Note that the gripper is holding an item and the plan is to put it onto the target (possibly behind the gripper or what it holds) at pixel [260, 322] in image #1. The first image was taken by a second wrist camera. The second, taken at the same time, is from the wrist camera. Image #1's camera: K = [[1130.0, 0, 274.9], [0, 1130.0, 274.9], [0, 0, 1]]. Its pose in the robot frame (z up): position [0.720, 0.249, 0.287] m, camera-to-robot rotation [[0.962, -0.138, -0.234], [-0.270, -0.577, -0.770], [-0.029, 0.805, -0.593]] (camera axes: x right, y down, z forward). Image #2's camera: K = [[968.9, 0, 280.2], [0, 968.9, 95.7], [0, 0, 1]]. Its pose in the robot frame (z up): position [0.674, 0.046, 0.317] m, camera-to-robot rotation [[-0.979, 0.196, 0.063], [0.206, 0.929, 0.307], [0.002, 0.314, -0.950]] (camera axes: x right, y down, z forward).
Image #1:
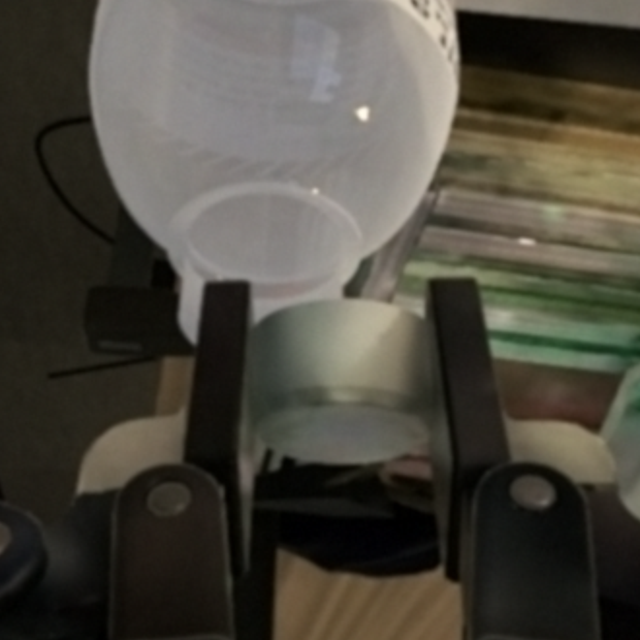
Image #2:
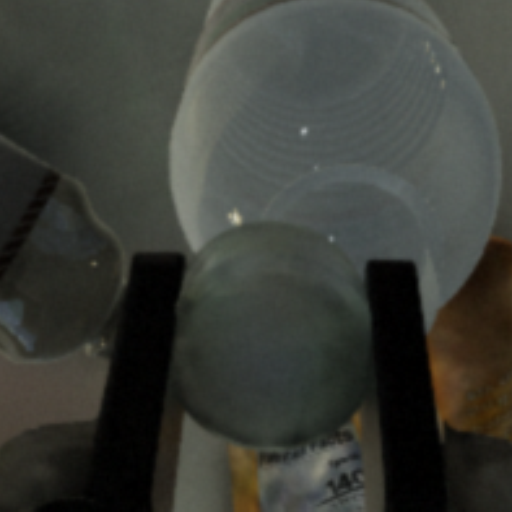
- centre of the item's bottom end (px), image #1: (343,342)
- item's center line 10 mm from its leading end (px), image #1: (342,406)
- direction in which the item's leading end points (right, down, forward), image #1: [0.03, -0.88, 0.48]
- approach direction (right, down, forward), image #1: [0.03, -0.80, 0.59]
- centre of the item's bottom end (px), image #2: (270,313)
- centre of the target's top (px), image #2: (355,299)
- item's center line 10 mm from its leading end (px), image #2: (271,344)
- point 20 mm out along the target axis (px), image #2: (367,382)
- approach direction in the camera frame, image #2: [0.00, -0.31, 0.95]
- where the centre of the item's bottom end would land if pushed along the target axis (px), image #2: (271,299)
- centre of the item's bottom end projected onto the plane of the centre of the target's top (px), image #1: (343,320)

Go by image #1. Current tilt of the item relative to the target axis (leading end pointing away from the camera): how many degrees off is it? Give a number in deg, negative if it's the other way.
-7.9

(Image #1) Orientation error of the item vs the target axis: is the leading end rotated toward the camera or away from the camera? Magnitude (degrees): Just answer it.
7.9° toward

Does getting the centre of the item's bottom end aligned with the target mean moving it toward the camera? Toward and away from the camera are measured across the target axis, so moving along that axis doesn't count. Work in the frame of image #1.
no

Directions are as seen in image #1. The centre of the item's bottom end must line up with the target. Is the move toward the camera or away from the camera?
away

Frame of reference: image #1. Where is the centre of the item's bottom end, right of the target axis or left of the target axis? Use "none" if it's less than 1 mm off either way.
right

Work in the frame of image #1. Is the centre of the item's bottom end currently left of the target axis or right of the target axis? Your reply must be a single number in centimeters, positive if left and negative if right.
-1.21
